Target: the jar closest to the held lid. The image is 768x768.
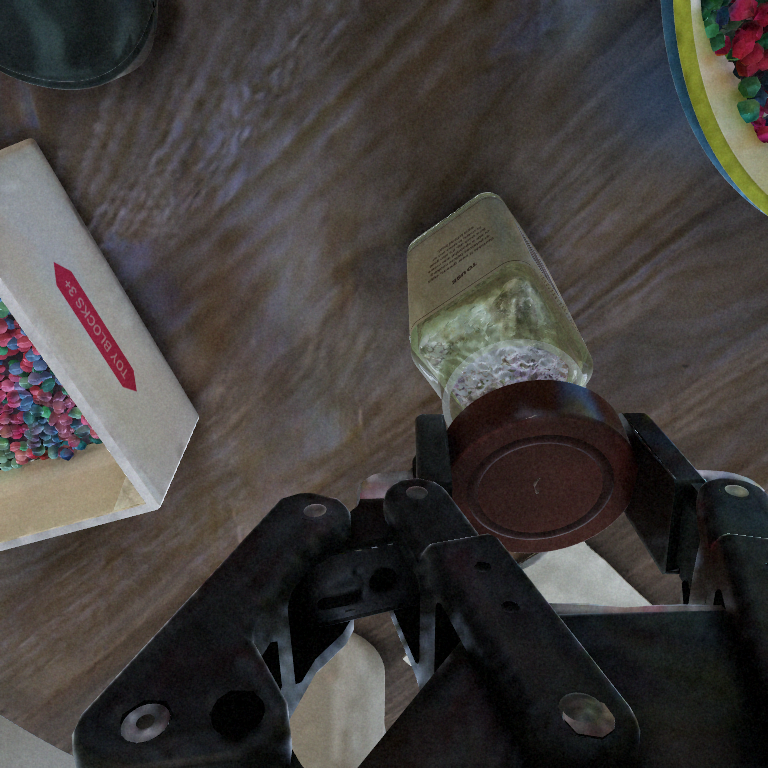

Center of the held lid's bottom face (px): (530, 453)
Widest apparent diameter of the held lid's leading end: 186 px
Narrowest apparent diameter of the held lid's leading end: 135 px

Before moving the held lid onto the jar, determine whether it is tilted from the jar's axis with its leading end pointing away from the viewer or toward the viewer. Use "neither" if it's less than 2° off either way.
Toward

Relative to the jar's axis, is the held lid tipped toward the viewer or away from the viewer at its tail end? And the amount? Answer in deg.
4° away
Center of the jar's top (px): (513, 402)
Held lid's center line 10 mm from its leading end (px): (537, 483)
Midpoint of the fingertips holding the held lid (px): (524, 448)

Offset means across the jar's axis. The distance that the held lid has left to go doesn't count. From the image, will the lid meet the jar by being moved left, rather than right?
Yes
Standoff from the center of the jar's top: 20.2 mm
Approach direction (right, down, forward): [0.01, -0.53, 0.85]
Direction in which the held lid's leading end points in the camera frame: [0.01, -0.60, 0.80]
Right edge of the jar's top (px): (586, 383)

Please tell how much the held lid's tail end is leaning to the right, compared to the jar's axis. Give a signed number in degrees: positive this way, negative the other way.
-1

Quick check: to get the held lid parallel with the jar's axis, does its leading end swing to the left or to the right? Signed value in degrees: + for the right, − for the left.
-1
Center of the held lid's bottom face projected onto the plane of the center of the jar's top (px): (517, 407)

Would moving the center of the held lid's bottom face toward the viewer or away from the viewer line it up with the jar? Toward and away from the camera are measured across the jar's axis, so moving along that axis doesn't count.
Toward

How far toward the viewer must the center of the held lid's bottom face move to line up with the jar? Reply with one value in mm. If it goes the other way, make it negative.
+1.9
